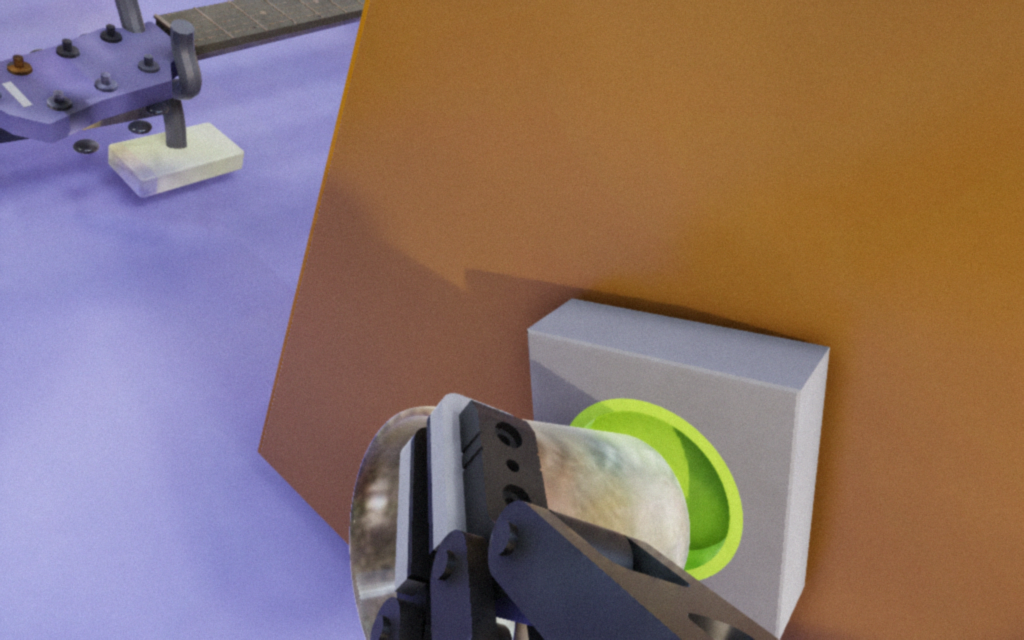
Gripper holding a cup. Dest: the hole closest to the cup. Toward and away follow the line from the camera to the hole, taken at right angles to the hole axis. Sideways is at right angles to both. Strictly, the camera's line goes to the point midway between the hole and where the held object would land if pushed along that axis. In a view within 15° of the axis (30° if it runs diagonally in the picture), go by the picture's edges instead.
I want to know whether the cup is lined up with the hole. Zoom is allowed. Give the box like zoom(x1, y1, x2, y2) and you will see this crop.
zoom(500, 270, 840, 610)
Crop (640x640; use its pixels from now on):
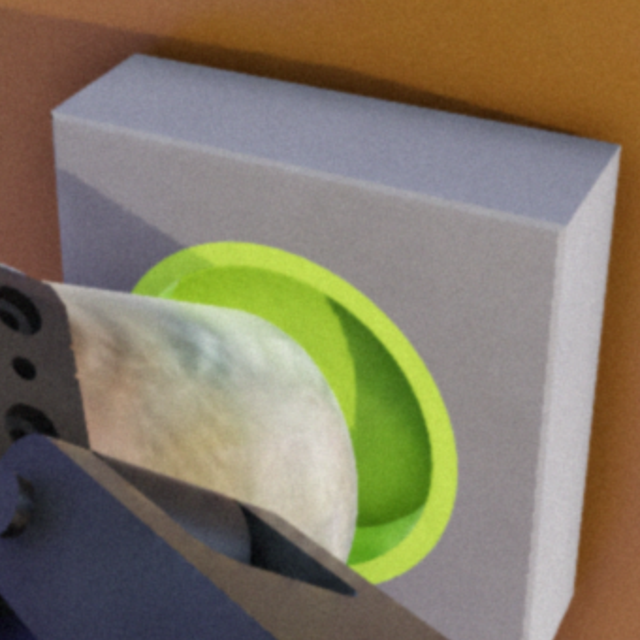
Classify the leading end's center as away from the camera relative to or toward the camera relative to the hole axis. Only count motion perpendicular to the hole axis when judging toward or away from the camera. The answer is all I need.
Toward
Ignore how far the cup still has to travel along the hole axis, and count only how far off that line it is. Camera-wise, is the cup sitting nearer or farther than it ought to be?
nearer
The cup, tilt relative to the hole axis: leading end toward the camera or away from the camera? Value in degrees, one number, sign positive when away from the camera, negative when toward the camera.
10
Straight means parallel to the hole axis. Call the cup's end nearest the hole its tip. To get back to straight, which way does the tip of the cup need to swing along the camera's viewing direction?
Toward the camera
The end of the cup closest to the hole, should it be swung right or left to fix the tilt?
It should be swung left.
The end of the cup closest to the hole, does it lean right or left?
It leans right.
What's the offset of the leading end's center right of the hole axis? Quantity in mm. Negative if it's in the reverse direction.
0.5
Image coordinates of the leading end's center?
(237, 469)
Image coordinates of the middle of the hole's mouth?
(273, 420)
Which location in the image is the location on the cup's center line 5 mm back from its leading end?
(217, 474)
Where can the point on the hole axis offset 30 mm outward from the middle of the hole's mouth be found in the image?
(188, 523)
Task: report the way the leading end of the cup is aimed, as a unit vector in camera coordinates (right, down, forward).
[0.75, 0.01, 0.66]
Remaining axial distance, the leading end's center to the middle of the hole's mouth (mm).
15.4 mm
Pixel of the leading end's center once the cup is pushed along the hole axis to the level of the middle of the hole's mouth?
(278, 418)
